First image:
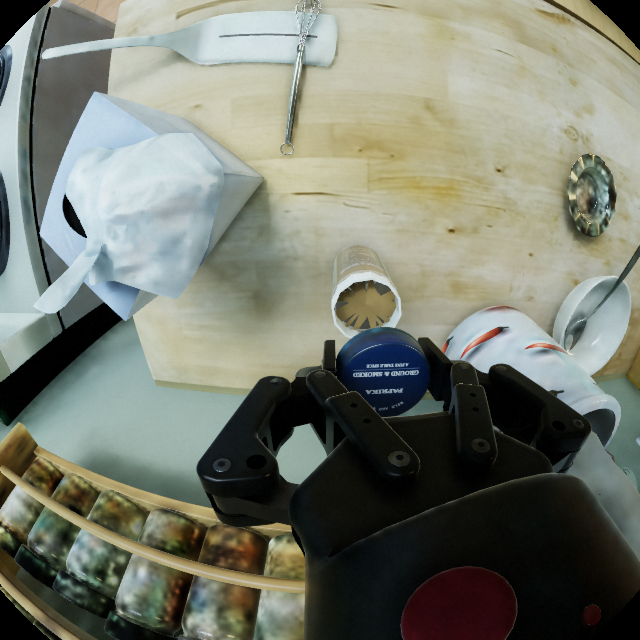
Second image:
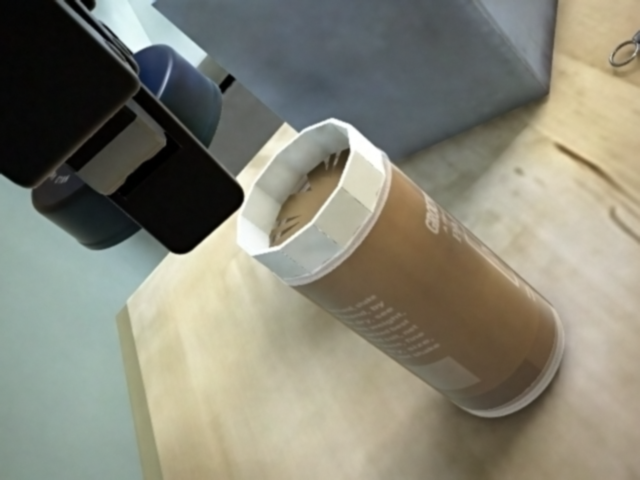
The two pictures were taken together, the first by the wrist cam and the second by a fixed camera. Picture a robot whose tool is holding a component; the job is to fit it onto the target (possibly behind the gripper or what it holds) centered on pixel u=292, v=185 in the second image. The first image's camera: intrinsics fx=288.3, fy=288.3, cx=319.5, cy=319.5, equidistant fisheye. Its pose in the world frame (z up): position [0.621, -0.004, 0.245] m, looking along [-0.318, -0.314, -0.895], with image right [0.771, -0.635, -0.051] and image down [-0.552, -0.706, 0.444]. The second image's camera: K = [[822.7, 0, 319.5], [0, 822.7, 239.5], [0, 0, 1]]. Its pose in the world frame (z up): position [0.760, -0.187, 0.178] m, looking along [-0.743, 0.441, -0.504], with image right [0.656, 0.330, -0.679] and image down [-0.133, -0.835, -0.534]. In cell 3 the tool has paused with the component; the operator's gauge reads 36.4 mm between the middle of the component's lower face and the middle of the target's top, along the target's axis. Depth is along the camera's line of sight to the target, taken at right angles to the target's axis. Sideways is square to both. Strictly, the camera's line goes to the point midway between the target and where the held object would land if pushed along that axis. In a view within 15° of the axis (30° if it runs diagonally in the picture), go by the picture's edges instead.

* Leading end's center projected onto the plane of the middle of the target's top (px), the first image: (373, 336)
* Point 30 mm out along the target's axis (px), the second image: (211, 118)
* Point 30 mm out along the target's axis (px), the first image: (372, 334)
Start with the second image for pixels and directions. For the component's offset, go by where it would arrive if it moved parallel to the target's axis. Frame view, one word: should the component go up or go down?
up
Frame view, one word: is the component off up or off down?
down
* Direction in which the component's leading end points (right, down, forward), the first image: [0.01, -0.41, 0.91]
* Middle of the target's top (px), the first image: (367, 311)
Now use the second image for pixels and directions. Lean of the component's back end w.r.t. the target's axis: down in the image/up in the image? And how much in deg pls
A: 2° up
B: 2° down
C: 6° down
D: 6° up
A
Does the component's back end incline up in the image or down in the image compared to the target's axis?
Up
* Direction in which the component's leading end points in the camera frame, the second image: [0.64, 0.54, 0.54]
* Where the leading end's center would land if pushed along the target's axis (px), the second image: (253, 241)
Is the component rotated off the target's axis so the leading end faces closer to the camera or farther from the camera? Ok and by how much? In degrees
3° farther
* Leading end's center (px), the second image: (148, 163)
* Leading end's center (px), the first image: (380, 368)
